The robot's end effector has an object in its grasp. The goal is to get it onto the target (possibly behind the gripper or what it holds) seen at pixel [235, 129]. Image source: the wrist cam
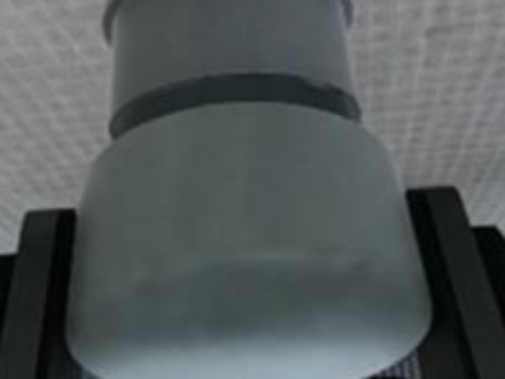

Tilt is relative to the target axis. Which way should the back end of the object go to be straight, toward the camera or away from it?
Away from the camera, by 12°.

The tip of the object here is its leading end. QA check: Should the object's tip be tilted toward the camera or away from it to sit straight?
The tip should be tilted 12° toward the camera.

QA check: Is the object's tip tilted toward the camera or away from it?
The tip is tilted 12° away from the camera.

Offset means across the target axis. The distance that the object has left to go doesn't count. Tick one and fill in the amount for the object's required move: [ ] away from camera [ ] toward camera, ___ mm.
Away from camera, 4.6 mm

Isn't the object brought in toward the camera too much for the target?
Yes

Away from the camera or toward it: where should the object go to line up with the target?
Away from it
